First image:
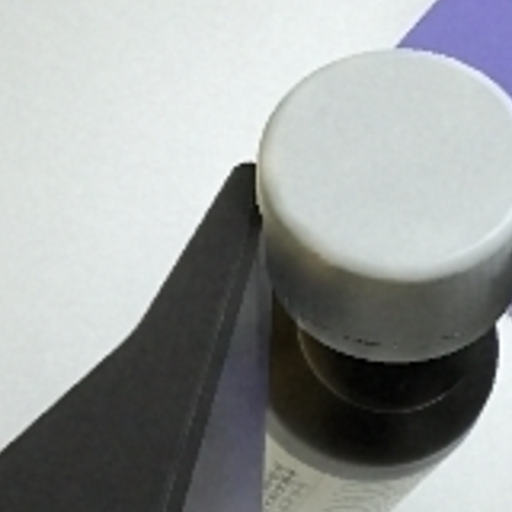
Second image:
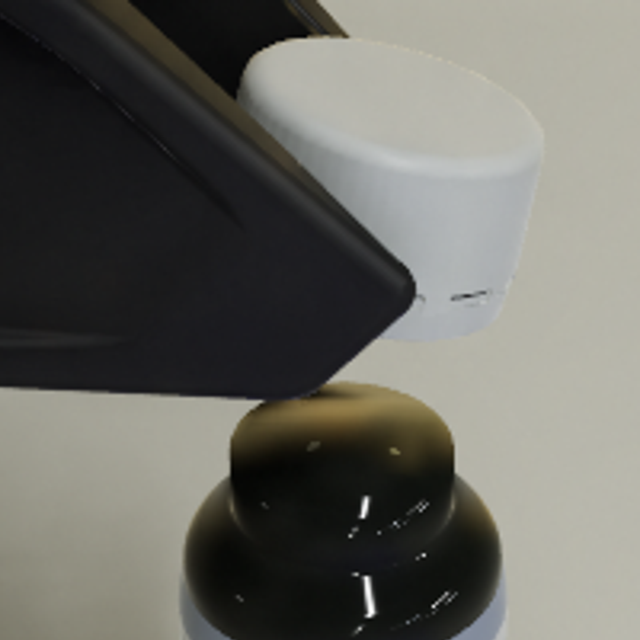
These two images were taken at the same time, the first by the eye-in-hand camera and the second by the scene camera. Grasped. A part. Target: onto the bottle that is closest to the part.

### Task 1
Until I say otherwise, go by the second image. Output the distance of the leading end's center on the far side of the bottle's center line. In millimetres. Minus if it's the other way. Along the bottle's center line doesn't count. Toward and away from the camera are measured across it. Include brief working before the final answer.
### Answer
The second image: leading end at (356, 272), bottle at (341, 448)
The first image: leading end at (395, 248), bottle at (398, 309)
Let g be the gap along the axis, d the offset away from the second image's camera, and s the offset to the right in the second image
s ≈ 1.2 mm
In the second image it looks 12.4 mm out along the axis: 0.79 g + 0.61 d = 12.4
In the first image it looks 3.7 mm out along the axis: 0.37 g - 0.63 d + 0.68 s = 3.7
Solving: g = 13.2 mm, d = 3.2 mm
Answer: 3.2
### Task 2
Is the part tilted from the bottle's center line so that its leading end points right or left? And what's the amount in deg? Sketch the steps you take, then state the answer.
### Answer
Leading end at (356, 272)
10 mm back along its center line: (388, 143)
If it were straight, that would be at (354, 152)
The difference has a component of 33.8 px right
At about 14.66 px/mm, that's 33.8 / 14.66 = 2.3 mm
Its upper end leans asin(2.3 / 10) = 13° that way, so its leading end points left
Answer: Left, 13°
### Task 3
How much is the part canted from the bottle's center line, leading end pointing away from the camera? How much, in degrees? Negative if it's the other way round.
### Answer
-11
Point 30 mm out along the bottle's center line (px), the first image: (490, 188)
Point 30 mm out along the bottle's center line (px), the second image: (336, 92)
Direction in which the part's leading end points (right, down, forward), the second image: [-0.29, 0.85, 0.43]
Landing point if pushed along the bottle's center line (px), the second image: (357, 421)
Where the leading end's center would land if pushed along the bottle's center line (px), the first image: (360, 298)
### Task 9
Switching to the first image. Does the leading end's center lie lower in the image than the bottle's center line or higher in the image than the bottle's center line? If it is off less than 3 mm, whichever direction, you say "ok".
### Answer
ok
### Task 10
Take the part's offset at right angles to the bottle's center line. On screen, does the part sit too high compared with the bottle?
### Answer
Yes
